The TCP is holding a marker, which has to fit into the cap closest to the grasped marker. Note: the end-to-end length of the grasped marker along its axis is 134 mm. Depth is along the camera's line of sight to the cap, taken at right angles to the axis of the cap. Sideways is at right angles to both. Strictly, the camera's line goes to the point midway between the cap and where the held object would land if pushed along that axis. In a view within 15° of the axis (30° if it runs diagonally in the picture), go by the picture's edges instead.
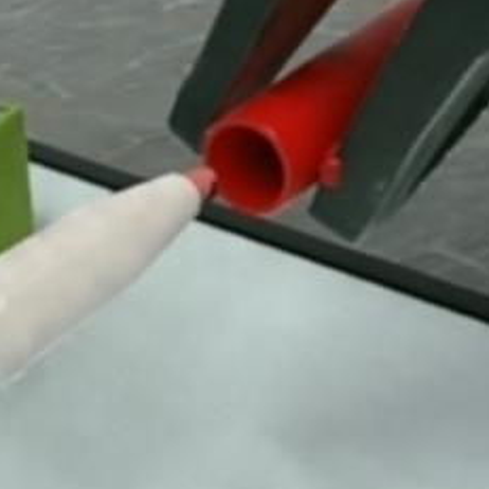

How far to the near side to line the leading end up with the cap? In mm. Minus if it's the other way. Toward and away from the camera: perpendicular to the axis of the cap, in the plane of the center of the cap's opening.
-4.8
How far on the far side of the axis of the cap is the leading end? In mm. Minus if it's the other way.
-4.8
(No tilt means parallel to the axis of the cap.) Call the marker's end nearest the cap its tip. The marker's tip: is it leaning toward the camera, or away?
toward
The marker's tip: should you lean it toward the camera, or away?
away
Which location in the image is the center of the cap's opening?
(246, 167)
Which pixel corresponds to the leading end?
(213, 175)
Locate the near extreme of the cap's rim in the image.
(274, 147)
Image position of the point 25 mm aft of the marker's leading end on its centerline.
(25, 302)
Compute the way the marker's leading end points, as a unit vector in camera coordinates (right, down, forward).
[0.67, -0.33, 0.67]
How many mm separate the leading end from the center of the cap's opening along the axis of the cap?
10.2 mm
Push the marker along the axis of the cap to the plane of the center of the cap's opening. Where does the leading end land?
(270, 135)
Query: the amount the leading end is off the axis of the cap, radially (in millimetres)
4.9 mm
